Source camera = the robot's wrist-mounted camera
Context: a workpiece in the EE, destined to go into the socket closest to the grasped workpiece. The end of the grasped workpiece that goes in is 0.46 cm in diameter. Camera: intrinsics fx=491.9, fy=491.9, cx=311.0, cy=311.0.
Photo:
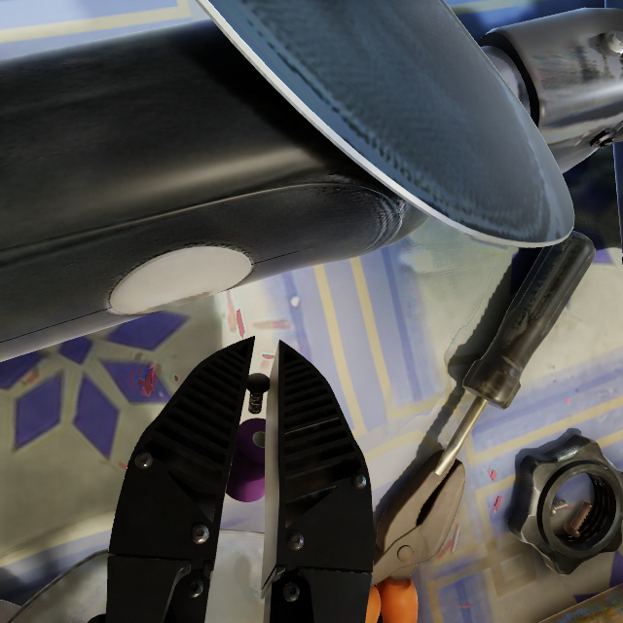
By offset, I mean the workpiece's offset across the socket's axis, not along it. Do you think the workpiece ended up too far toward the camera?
No

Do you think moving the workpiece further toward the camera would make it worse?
No

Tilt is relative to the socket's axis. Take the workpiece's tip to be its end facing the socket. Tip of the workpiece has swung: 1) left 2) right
2

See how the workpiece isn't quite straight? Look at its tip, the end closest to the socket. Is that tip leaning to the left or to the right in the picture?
Right
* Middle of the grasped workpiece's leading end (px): [254, 413]
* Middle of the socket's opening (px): [262, 439]
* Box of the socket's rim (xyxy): [253, 432, 270, 446]
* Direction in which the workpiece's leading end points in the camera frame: [-0.14, 0.81, 0.57]
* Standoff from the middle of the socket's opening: 8.4 mm
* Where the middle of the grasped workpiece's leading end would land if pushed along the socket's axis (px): [247, 429]
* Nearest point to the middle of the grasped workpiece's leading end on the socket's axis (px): [269, 424]
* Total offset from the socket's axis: 6.2 mm
